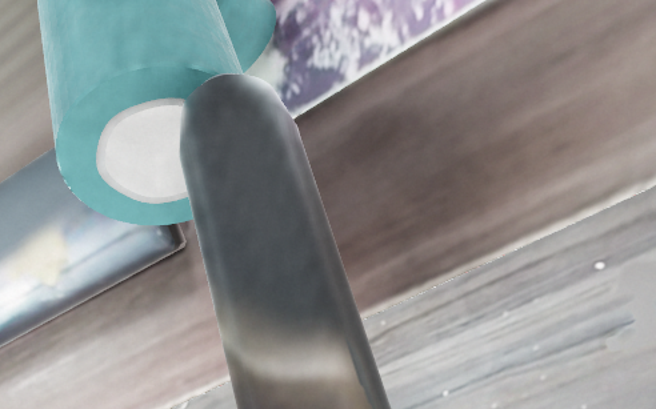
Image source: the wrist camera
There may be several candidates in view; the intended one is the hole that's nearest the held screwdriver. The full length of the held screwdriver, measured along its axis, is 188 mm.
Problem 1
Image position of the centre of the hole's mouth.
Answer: (164, 154)
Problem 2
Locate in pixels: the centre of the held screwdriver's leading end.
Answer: (224, 91)
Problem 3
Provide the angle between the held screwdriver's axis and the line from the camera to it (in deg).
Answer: 45
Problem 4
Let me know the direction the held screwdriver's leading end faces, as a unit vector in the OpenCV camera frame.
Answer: [-0.26, -0.86, 0.44]
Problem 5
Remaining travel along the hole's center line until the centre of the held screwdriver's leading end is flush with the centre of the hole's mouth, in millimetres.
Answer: 2.6 mm
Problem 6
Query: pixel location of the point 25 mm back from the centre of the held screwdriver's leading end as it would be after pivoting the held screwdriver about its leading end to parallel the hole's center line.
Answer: (260, 196)
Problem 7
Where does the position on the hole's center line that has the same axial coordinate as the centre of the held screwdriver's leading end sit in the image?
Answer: (166, 163)
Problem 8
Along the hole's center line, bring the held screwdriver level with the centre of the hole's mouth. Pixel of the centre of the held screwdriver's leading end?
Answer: (220, 82)
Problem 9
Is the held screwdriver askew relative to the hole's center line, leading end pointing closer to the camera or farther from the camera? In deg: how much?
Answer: 8° closer
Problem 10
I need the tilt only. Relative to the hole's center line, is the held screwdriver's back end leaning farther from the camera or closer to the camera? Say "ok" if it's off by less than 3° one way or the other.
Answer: farther
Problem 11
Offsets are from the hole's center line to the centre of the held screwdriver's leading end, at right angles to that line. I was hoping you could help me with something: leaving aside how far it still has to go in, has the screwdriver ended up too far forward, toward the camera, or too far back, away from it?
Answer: forward
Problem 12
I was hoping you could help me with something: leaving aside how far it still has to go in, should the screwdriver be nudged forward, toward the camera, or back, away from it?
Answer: back
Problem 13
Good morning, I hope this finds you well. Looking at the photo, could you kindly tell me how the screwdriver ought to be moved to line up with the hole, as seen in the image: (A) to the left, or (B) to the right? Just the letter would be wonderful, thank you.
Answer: A
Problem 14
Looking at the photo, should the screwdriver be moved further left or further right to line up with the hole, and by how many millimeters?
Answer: Further left, 12.8 mm
